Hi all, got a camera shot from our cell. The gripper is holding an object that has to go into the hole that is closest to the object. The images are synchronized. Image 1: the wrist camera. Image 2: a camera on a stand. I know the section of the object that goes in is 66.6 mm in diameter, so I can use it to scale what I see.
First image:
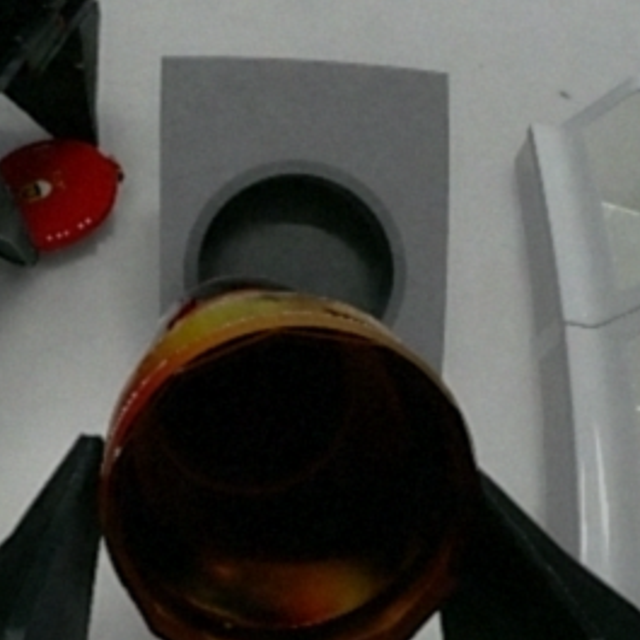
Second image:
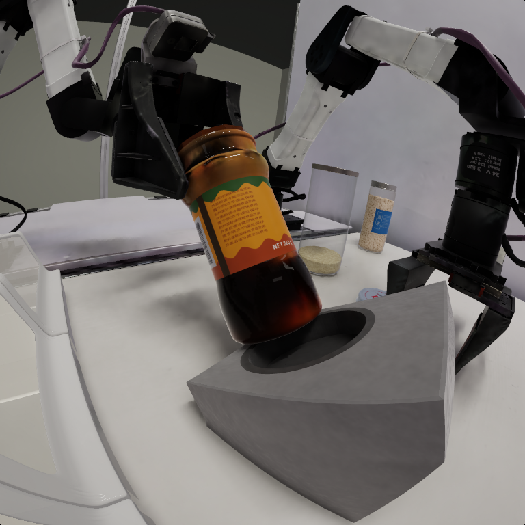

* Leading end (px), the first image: (242, 369)
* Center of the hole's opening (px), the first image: (297, 272)
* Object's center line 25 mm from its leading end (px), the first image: (247, 383)
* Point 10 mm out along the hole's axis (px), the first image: (302, 272)
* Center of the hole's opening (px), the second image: (306, 336)
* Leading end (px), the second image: (279, 325)
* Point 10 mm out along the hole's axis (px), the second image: (300, 320)
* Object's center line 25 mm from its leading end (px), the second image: (266, 292)
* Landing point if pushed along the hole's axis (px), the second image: (280, 328)
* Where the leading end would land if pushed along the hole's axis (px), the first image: (242, 368)
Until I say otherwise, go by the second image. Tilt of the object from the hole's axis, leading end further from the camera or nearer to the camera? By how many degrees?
1 deg nearer
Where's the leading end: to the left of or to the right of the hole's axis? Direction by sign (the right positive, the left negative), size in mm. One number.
-13.6
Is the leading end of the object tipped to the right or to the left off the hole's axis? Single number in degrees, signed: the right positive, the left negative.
0
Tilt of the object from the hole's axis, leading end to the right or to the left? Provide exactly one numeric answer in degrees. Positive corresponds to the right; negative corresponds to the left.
0
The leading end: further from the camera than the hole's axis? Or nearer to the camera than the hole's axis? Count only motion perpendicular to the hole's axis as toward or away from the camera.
Further
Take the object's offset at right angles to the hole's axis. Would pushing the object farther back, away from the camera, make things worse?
Yes
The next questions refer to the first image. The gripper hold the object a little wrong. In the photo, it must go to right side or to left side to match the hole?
Right side
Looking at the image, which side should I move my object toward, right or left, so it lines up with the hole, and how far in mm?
Right, 19.2 mm
